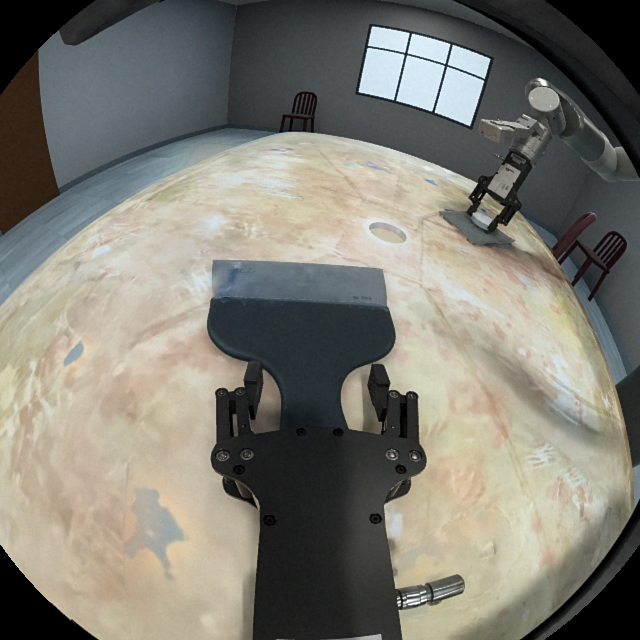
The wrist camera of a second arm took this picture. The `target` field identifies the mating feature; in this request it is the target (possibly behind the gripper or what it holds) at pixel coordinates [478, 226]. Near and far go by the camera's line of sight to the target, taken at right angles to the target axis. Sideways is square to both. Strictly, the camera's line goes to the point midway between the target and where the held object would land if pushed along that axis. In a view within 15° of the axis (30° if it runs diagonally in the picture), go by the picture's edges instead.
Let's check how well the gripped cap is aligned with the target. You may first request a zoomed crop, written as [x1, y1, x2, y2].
[370, 110, 520, 260]
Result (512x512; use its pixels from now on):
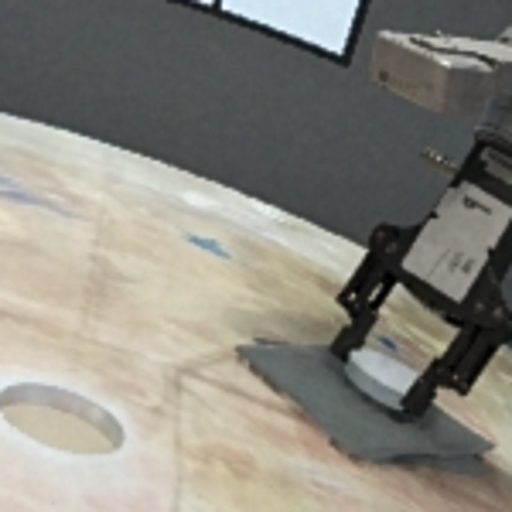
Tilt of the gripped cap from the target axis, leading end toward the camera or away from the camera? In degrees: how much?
Away, 3 degrees
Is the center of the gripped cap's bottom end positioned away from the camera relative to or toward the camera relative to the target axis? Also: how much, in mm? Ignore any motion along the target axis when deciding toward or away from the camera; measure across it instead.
Unclear from this view: probably between 4 mm away and 31 mm away. A closer look or another angle would help.
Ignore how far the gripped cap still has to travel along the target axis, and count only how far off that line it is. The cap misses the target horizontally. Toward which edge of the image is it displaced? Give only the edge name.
right
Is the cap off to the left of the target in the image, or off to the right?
It's off to the right.
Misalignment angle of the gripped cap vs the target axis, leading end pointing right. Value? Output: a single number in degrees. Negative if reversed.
2
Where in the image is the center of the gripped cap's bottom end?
(385, 387)
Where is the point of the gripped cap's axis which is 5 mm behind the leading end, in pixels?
(388, 380)
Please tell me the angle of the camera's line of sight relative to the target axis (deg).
73 degrees
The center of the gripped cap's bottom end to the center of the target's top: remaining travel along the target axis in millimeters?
4 mm
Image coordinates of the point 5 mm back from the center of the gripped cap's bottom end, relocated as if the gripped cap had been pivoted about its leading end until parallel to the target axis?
(389, 380)
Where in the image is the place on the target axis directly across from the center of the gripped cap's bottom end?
(373, 390)
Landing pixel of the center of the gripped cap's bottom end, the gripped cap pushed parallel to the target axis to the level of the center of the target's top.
(382, 394)
